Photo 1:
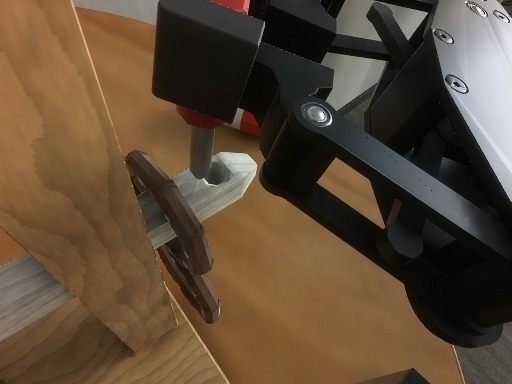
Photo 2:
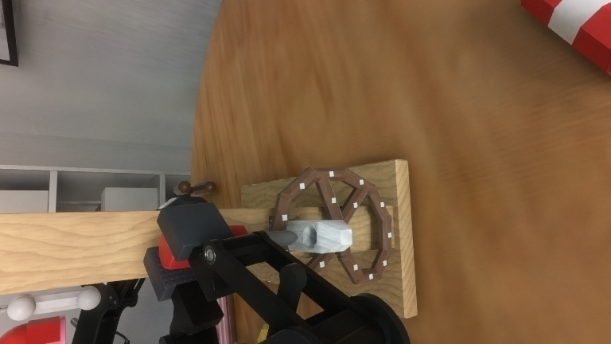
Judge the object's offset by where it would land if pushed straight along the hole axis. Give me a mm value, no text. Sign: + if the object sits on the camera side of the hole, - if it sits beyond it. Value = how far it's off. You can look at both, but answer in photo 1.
3.3
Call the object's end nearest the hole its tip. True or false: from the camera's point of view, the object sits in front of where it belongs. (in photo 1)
True
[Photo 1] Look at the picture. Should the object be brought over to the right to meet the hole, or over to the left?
right
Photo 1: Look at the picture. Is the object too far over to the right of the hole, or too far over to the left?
left
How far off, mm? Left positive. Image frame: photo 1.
4.9 mm
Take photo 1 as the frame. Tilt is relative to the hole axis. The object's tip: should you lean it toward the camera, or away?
away
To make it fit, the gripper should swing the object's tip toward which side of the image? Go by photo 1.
Right
